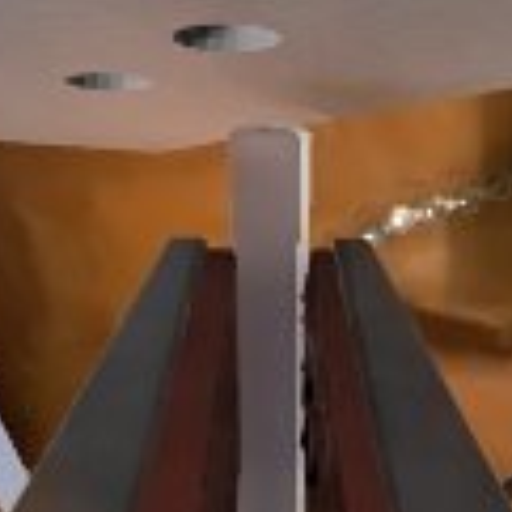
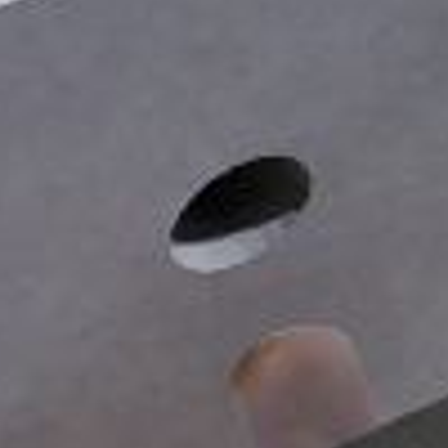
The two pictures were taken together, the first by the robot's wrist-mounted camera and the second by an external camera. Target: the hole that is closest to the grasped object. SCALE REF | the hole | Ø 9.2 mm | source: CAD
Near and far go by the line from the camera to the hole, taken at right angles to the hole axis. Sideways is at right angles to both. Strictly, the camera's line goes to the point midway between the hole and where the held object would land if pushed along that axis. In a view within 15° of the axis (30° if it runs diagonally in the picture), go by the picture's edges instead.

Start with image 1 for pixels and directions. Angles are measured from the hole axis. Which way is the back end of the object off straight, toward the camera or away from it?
Away from the camera, by 12.0°.
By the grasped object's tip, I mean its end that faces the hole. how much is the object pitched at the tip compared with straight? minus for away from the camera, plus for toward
+12.0°
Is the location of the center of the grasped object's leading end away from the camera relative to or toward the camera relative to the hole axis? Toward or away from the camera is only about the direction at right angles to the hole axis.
Away
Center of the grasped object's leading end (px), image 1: [269, 128]
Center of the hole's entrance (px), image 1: [227, 38]
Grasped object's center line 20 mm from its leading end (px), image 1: [269, 342]
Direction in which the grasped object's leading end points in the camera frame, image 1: [0.00, -0.95, -0.32]
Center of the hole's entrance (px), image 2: [241, 214]
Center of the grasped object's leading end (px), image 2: [287, 356]
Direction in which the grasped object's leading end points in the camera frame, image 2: [-0.27, -0.75, 0.60]
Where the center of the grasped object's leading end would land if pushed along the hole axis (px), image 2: [229, 268]
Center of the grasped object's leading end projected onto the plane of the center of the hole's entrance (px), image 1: [269, 48]
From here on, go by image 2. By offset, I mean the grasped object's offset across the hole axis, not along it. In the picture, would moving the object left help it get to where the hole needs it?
No
